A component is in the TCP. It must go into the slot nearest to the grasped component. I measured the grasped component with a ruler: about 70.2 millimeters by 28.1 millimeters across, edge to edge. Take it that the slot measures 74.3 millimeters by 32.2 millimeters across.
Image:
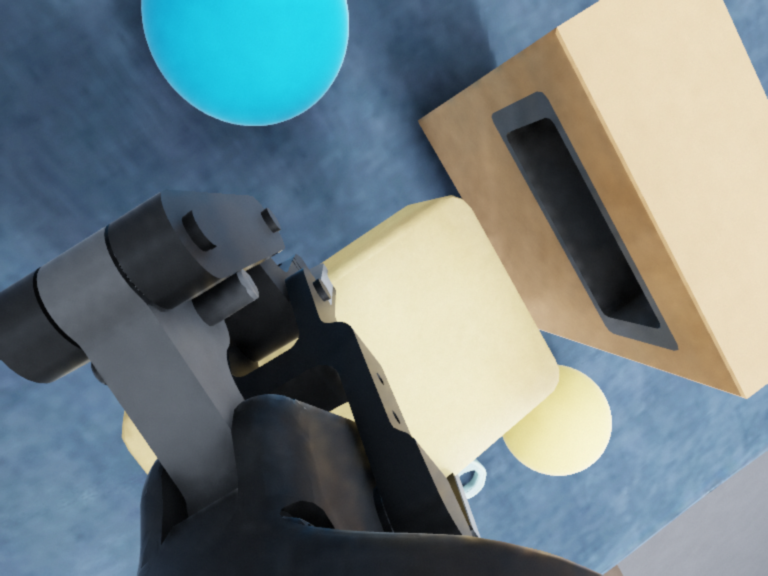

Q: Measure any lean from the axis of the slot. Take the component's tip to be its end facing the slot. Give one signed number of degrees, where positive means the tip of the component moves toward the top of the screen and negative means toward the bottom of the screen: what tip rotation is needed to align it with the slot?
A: -3
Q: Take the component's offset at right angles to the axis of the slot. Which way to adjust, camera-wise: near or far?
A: Near.
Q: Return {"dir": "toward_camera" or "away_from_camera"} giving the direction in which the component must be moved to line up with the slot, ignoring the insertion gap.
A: {"dir": "toward_camera"}
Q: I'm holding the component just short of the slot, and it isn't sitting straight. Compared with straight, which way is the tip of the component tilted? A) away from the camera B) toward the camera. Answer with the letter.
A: A
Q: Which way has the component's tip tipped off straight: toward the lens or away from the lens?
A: Away from the lens, by 9°.
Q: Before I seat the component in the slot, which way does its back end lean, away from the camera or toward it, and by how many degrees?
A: Toward the camera, by 9 degrees.
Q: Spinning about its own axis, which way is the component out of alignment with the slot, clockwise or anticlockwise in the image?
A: It's out clockwise.
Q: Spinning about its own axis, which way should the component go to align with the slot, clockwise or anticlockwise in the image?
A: It should go anticlockwise.
